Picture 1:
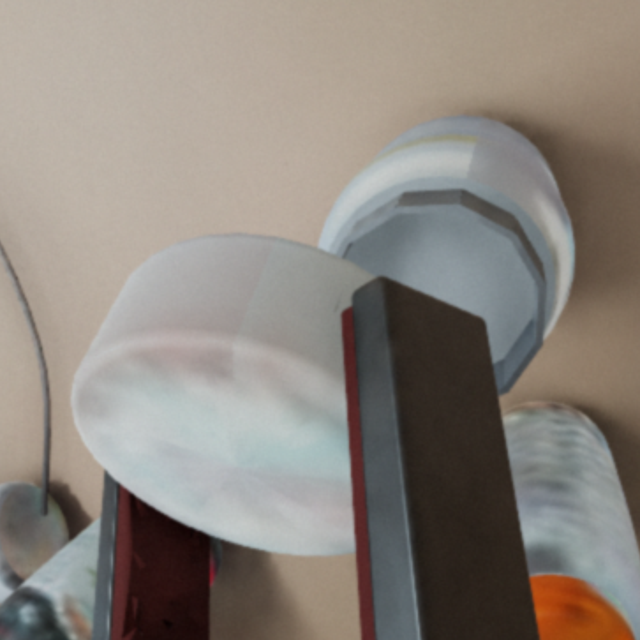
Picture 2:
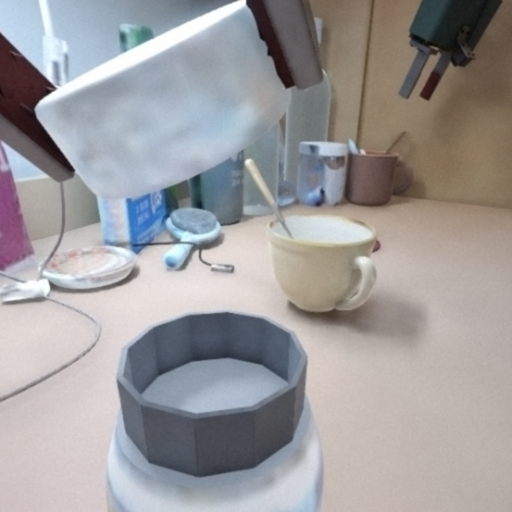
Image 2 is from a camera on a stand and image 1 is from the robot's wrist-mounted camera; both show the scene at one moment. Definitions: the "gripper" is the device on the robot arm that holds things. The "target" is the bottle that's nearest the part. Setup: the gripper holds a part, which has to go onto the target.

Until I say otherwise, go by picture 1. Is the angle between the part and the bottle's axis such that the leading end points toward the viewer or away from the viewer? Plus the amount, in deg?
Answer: toward, 26 degrees
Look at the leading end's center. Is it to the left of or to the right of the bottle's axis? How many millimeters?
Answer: left, 20.6 mm
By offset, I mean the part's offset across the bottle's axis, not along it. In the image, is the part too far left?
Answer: Yes
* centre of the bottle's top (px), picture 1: (426, 316)
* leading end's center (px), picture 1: (275, 361)
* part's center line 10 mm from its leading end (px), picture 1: (257, 411)
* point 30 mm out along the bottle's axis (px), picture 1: (411, 373)
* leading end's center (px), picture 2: (190, 140)
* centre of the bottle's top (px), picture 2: (214, 352)
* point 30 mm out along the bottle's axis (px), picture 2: (209, 234)
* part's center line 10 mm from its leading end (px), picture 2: (169, 97)
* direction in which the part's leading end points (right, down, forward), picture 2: [0.35, 0.71, 0.61]
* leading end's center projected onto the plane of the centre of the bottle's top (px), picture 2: (200, 314)
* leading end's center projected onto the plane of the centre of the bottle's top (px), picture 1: (332, 277)
